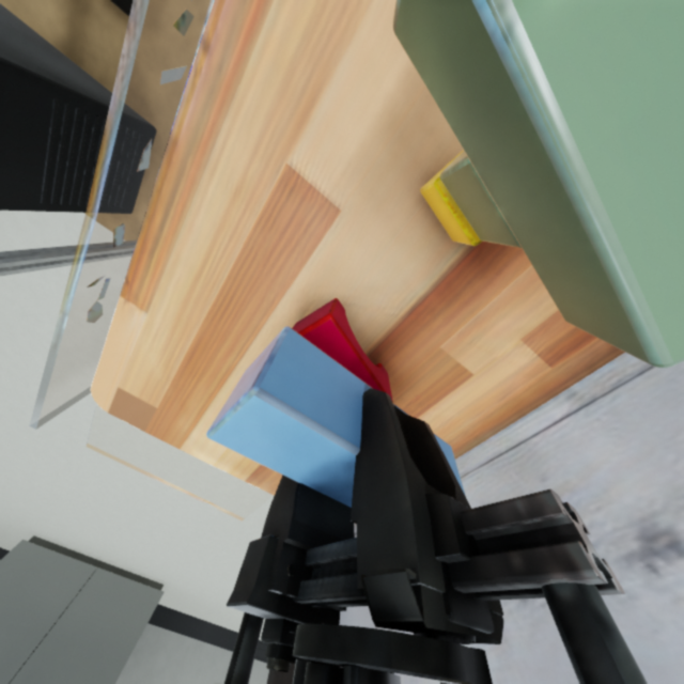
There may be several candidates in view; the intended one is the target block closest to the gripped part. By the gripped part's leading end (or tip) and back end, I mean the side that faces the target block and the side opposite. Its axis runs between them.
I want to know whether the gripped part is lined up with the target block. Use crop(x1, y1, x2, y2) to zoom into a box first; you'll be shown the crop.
crop(220, 230, 560, 570)
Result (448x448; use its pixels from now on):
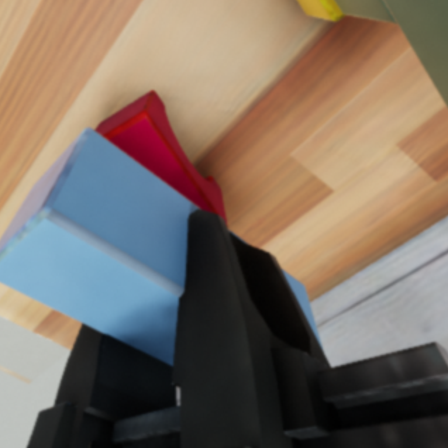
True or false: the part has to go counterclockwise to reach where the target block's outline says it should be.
False.
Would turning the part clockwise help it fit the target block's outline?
Yes.
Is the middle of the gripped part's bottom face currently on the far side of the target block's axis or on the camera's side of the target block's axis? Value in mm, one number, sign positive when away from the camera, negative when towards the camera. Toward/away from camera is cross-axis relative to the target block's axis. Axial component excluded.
-1
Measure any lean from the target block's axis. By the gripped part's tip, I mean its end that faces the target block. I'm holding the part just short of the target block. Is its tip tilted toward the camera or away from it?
Toward the camera.
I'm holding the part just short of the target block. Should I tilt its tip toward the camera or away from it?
Away from the camera.
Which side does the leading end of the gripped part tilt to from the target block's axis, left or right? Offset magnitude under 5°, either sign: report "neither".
neither
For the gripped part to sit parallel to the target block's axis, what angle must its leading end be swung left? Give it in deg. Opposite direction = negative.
0.4
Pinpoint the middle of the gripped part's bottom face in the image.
[179, 237]
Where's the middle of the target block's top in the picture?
[156, 192]
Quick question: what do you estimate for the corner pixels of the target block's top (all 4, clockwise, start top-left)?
[76, 152], [145, 110], [230, 230], [165, 258]
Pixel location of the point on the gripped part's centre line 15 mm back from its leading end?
[176, 281]
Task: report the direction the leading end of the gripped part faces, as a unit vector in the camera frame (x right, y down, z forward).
[0.10, -0.58, 0.81]
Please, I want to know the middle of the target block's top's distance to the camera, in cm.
12.4 cm
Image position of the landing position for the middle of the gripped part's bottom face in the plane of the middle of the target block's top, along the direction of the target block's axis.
[181, 193]
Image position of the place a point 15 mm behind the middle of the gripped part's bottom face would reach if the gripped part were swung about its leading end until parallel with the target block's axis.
[178, 276]
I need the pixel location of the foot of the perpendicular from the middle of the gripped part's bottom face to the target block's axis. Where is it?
[149, 237]
